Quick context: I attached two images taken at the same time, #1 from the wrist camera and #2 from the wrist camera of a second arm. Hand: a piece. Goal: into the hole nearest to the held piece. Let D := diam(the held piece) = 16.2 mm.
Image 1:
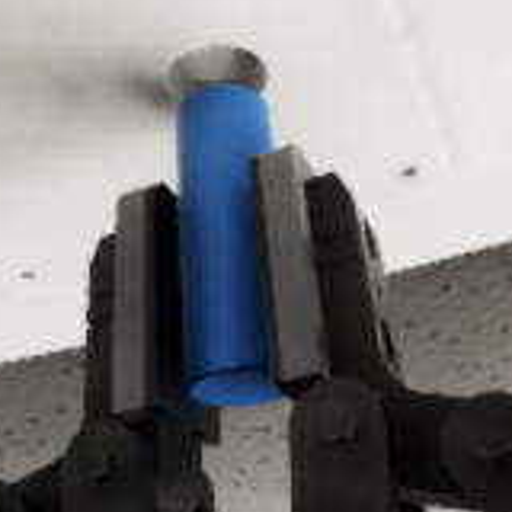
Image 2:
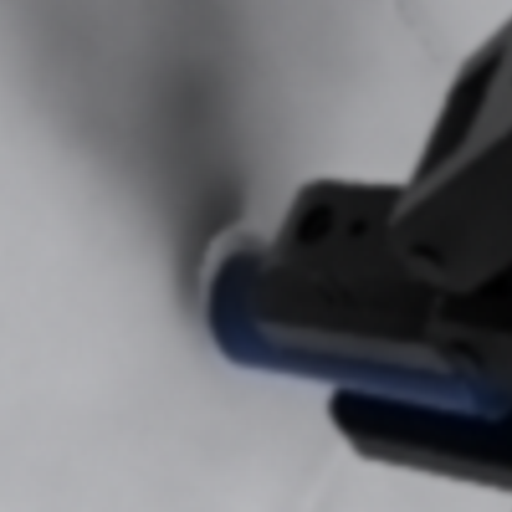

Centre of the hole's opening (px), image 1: [216, 80]
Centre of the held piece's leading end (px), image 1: [221, 112]
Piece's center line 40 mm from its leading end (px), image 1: [238, 331]
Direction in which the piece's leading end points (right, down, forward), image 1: [-0.05, -0.82, 0.57]
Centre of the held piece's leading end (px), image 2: [245, 308]
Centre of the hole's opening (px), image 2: [242, 287]
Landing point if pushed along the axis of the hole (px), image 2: [227, 305]
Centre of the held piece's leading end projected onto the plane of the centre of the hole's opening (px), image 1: [220, 94]
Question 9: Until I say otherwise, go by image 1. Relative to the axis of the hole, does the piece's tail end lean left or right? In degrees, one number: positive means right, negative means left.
0
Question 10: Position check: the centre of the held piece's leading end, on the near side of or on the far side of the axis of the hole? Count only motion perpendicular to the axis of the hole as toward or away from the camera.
Far side
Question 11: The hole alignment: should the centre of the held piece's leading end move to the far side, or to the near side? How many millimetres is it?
Near side, 4 mm
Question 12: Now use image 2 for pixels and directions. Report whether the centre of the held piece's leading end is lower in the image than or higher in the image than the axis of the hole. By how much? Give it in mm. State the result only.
Lower, 3 mm
